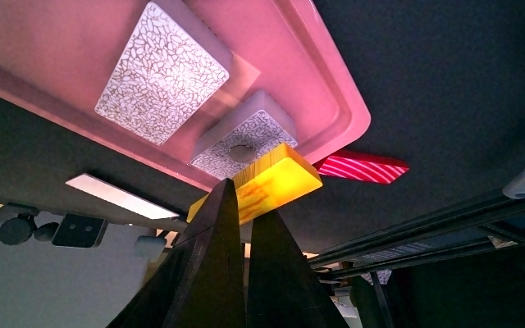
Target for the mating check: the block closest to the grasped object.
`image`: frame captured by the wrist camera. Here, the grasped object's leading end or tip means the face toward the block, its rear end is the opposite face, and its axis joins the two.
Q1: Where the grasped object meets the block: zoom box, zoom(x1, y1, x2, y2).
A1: zoom(120, 70, 370, 320)
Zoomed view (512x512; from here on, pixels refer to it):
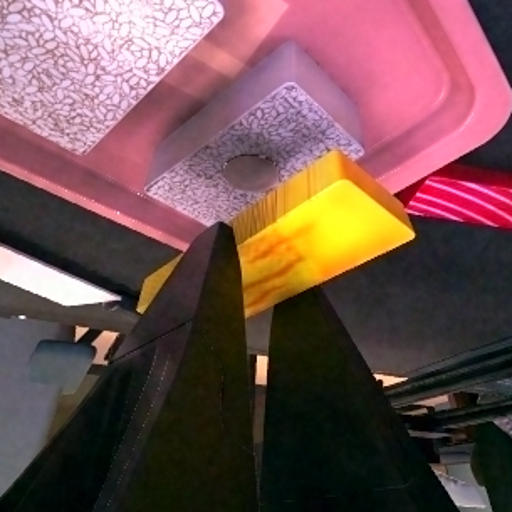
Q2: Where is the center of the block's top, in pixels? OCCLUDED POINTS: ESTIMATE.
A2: (248, 175)
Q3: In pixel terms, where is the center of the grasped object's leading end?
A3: (259, 245)
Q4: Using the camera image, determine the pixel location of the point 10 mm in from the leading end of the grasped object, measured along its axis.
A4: (256, 278)
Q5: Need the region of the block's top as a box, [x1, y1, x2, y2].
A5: [138, 79, 371, 236]
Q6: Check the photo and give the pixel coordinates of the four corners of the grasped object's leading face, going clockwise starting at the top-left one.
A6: (142, 278), (336, 144), (405, 203), (211, 307)
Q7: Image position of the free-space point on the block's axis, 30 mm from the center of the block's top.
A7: (241, 256)
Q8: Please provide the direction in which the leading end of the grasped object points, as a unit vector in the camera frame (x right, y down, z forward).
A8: [0.00, -0.73, 0.68]
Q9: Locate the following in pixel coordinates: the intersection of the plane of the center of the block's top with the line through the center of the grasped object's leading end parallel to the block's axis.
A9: (263, 164)
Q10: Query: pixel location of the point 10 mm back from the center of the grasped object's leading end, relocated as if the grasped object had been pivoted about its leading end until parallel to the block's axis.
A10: (257, 279)
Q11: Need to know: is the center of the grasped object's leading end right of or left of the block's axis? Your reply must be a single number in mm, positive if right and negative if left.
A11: 4
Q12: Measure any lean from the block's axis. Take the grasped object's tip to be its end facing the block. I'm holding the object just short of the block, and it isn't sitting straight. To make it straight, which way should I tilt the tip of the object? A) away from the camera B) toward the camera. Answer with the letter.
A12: B
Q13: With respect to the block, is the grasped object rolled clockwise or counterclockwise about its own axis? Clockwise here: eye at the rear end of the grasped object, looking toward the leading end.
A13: counterclockwise
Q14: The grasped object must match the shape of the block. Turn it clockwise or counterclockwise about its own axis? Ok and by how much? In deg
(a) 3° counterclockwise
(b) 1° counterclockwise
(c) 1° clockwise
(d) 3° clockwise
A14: d
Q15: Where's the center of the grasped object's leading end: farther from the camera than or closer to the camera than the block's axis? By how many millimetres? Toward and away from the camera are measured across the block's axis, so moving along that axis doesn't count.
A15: 6 mm closer
